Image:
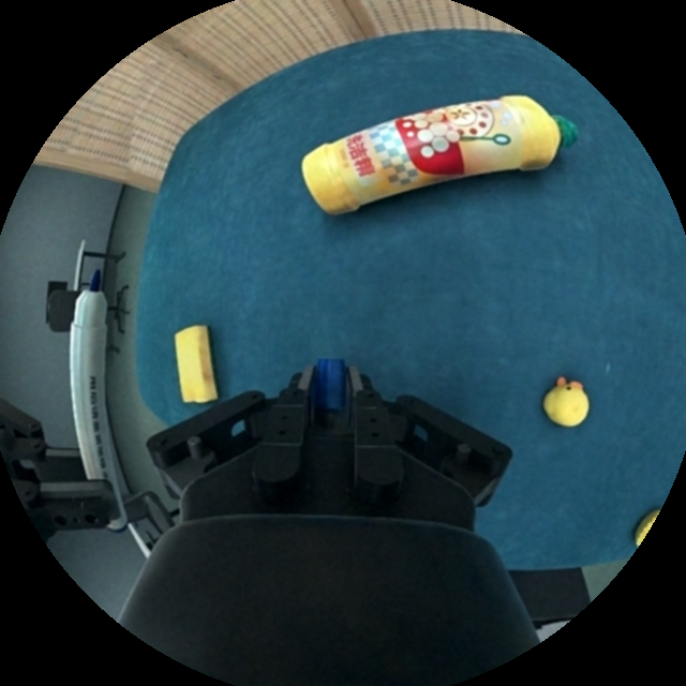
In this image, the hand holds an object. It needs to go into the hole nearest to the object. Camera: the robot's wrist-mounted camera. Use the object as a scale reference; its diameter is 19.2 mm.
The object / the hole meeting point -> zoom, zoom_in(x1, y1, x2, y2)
zoom_in(280, 350, 400, 470)
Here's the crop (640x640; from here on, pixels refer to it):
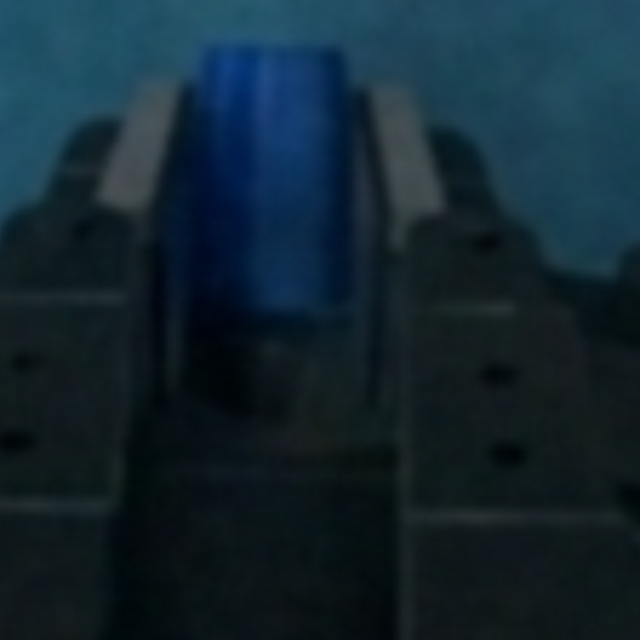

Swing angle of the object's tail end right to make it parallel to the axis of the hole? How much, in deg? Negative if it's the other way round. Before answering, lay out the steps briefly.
Leading end at [269, 296]
20 mm back along its center line: [272, 124]
If it were straight, that would be at [310, 137]
The difference has a component of 40.3 px left
At about 8.81 px/mm, that's 40.3 / 8.81 = 4.6 mm
Its tail end leans asin(4.6 / 20) = 13° that way, so its leading end points right
So: 13

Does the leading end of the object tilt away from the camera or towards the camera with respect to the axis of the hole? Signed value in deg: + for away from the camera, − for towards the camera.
-14

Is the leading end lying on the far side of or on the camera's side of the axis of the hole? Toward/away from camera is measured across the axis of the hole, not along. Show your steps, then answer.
Leading end at [269, 296], hole at [258, 377]
Gap along the axis ≈ 4.1 mm
Pushed straight in, it lands at [261, 327]
Its miss has a component of 48.6 px away from the camera
Scale that way ≈ 3.94 px/mm
Offset = 48.6 / 3.94 = 12.3 mm
So: Far side
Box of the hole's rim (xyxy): [169, 332, 347, 426]
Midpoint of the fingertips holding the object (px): [273, 184]
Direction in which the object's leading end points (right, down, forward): [-0.02, 1.00, -0.08]
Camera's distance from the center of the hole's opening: 14.6 cm
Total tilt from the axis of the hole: 19°
